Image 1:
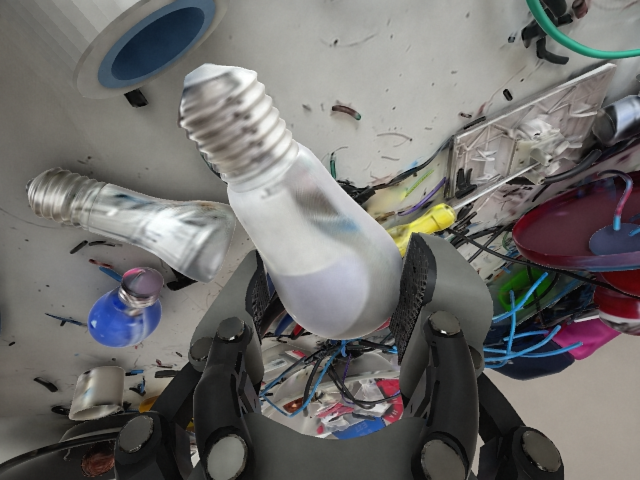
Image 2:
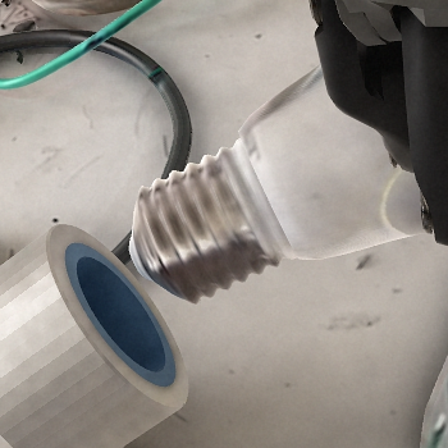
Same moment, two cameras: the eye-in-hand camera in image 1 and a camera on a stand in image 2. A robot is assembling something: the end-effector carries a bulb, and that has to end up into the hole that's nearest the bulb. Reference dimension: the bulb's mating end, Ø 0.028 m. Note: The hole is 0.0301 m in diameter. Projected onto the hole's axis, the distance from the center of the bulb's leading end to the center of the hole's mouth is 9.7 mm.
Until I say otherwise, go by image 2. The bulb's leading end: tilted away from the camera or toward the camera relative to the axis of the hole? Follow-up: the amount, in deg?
Toward, 6°

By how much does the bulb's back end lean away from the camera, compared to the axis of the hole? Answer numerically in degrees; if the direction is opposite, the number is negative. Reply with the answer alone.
6

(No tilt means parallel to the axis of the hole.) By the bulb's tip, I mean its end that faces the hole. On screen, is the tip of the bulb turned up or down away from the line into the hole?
up

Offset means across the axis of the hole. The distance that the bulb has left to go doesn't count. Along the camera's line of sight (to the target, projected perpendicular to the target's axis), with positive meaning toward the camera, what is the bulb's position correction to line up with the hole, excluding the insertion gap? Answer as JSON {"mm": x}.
{"mm": -1.2}

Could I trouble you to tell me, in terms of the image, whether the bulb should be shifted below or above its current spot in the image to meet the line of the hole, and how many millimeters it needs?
Below, 7.3 mm
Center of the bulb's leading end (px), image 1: [195, 69]
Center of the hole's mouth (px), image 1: [160, 46]
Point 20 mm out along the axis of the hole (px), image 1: [213, 115]
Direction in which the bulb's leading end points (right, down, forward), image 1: [-0.44, -0.64, -0.63]
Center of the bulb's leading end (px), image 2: [136, 261]
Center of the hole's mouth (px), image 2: [122, 313]
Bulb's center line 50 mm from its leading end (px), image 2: [350, 159]
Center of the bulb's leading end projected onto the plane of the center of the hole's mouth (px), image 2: [100, 287]
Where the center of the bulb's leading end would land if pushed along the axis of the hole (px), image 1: [166, 30]

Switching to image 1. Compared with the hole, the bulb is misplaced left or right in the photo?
Right
